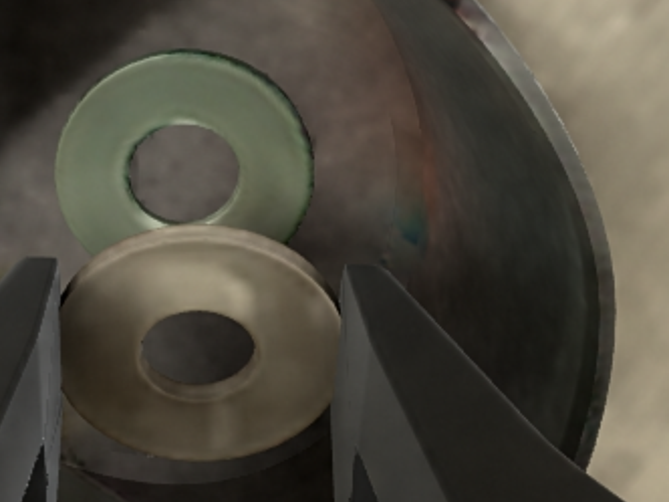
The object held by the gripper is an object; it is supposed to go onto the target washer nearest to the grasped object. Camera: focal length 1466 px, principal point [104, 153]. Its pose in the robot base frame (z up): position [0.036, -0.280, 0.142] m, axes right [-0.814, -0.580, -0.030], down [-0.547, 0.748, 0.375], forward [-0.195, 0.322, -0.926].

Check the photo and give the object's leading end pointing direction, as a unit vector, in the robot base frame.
[0.10, -0.18, -0.98]
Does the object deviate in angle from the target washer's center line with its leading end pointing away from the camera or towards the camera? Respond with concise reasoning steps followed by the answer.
If it were straight, the object would be seen about 29° from end-on
It's seen about 41° from end-on
Its back end leans 41 - 29 = 12° away from the camera, so its leading end points towards the camera
Final answer: towards
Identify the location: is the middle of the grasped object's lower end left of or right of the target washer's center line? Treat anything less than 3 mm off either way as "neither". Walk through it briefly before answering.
Leading end at [198, 340], target washer at [184, 176]
Gap along the axis ≈ 33.3 mm
Pushed straight on, it lands at [188, 177]
Its miss has a component of 4.2 px right
Scale that way ≈ 9.88 px/mm
Offset = 4.2 / 9.88 = 0.4 mm
Final answer: neither
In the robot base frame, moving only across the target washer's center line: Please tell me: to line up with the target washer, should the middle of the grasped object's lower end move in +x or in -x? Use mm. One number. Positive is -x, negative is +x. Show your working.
Move right ≈ -0.4 mm, along [-0.77, -0.64, 0.00]
Move away from the camera ≈ -0.2 mm, along [-0.64, 0.77, 0.00]
x: -0.4 × -0.77 + -0.2 × -0.64 = 0.4 mm
Final answer: -0.4
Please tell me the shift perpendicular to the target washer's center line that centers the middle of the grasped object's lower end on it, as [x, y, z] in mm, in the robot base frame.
[0.4, 0.1, 0.0]
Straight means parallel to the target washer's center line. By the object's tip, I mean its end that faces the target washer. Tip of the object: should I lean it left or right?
Left.
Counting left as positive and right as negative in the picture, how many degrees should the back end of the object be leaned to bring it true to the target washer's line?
-2°
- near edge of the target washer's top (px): [177, 52]
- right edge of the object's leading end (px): [346, 336]
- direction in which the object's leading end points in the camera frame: [0.05, -0.56, 0.83]
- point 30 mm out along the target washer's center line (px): [191, 318]
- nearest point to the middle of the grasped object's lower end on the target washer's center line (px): [192, 338]
